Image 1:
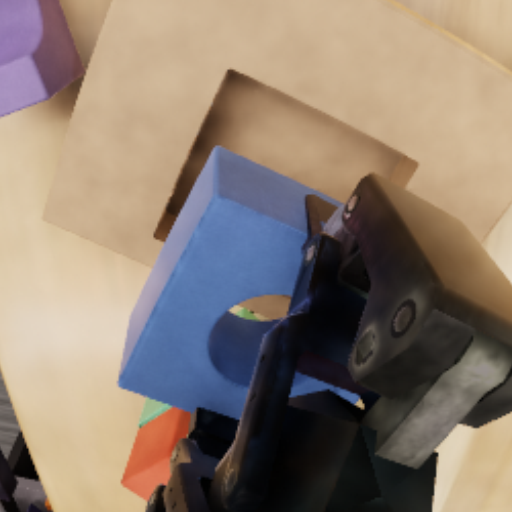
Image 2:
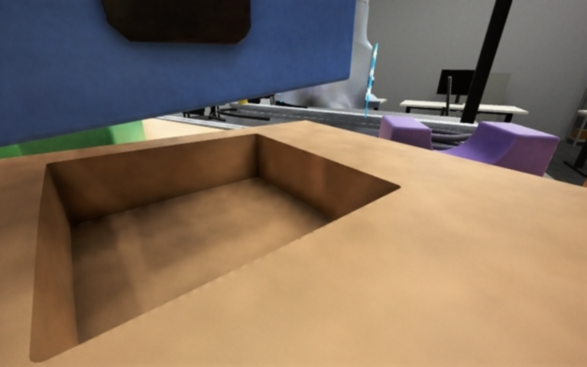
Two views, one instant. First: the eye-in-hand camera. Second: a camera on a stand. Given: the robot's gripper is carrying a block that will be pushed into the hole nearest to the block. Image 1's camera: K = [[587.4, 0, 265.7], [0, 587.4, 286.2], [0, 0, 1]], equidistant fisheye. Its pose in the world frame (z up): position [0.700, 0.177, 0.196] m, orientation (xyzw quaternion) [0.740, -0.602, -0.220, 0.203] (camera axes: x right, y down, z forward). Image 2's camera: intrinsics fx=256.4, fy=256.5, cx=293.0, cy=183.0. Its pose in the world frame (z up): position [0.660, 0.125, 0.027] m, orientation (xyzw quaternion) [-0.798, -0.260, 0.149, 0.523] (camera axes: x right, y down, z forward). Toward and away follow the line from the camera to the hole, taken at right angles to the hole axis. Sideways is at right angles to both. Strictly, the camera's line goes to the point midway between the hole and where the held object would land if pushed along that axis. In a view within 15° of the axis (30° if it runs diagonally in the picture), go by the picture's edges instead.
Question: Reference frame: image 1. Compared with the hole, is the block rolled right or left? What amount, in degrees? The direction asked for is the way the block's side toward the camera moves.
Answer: 3° right
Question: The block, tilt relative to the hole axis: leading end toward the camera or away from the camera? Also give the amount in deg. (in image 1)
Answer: 1° away
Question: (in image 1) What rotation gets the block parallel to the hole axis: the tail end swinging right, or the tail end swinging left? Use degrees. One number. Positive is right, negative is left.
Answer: -8
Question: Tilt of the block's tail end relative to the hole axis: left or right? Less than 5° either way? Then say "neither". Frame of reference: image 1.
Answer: right
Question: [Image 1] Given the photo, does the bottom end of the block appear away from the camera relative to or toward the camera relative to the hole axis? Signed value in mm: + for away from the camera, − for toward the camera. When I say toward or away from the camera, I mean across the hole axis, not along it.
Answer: 18.2
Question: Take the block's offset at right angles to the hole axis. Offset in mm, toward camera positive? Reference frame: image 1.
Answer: -18.2 mm
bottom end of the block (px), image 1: (265, 277)
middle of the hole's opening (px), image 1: (279, 201)
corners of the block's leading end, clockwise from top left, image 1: (215, 142), (410, 235), (304, 380), (128, 317)
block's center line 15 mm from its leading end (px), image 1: (268, 302)
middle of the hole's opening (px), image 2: (216, 174)
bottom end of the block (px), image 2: (166, 80)
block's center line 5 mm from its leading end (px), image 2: (161, 61)
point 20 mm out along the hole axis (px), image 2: (209, 104)
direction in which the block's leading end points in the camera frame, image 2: [0.03, 0.85, 0.53]
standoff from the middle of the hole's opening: 24.9 mm
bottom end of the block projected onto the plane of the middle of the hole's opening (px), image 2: (179, 161)
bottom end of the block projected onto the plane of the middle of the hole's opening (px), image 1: (270, 242)
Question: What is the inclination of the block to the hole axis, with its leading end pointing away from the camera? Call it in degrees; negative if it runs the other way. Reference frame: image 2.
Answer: 6
